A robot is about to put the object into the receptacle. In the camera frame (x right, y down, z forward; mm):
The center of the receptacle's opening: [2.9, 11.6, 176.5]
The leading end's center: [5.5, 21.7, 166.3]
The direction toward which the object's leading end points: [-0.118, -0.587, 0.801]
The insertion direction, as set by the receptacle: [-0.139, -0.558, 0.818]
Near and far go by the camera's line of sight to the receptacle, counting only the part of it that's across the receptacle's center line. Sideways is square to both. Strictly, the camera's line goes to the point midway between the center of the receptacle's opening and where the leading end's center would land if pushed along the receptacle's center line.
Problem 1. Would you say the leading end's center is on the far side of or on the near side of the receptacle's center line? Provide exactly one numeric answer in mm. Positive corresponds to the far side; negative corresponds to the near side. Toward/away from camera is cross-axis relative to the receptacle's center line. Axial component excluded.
3
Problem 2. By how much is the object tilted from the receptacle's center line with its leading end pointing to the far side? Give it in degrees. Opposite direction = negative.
-2
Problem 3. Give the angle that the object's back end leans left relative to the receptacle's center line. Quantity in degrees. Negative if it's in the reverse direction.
2
